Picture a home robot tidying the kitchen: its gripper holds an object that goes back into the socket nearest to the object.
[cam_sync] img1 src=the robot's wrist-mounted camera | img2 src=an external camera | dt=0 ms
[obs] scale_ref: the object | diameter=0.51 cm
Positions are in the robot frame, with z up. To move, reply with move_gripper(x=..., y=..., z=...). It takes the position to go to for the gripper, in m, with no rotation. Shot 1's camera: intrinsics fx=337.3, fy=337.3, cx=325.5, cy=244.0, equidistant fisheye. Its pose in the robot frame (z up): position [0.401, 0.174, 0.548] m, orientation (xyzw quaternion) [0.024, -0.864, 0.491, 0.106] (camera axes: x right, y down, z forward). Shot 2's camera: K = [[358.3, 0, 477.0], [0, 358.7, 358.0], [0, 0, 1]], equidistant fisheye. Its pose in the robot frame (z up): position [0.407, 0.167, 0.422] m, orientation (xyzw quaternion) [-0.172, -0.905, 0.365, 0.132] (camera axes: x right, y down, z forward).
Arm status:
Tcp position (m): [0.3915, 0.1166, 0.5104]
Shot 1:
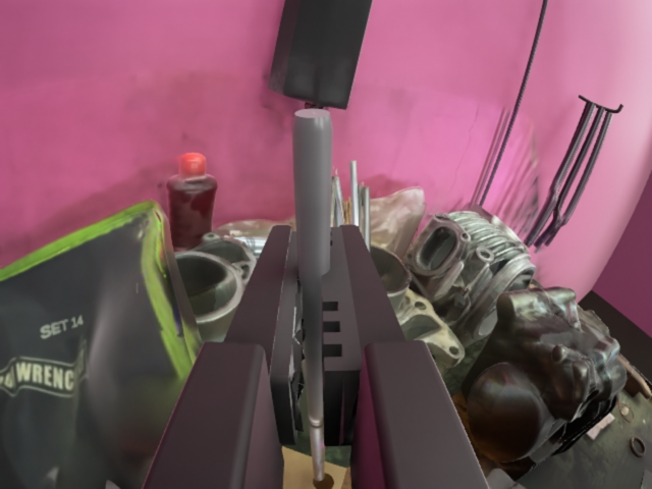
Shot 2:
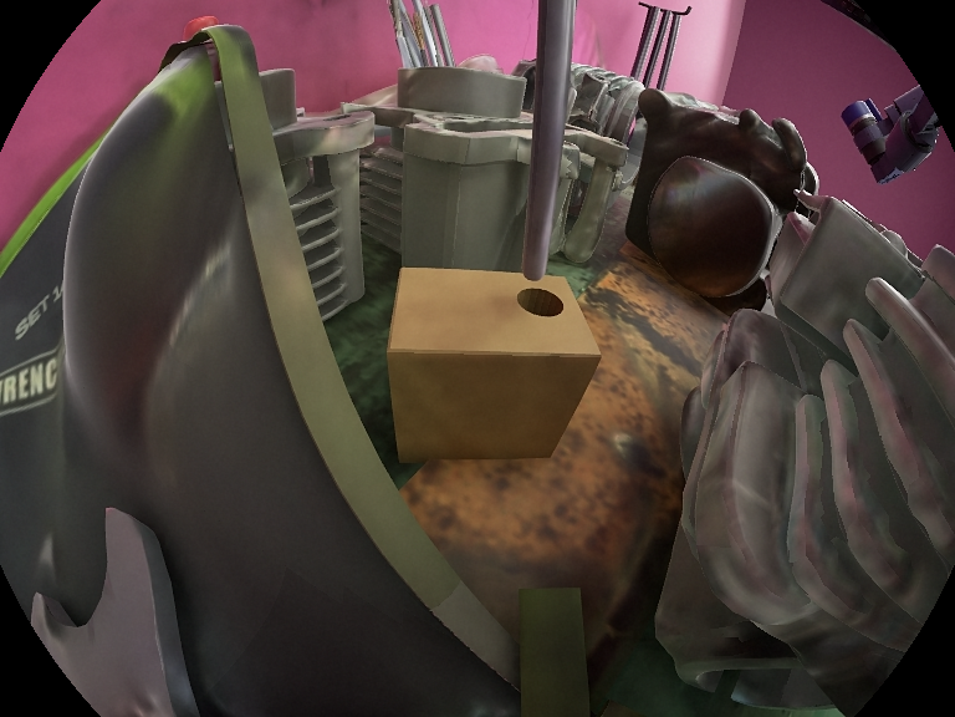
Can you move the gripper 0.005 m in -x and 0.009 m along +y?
move_gripper(x=0.3865, y=0.1256, z=0.5104)

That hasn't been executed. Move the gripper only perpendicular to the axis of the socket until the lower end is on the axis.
move_gripper(x=0.3877, y=0.1167, z=0.5104)
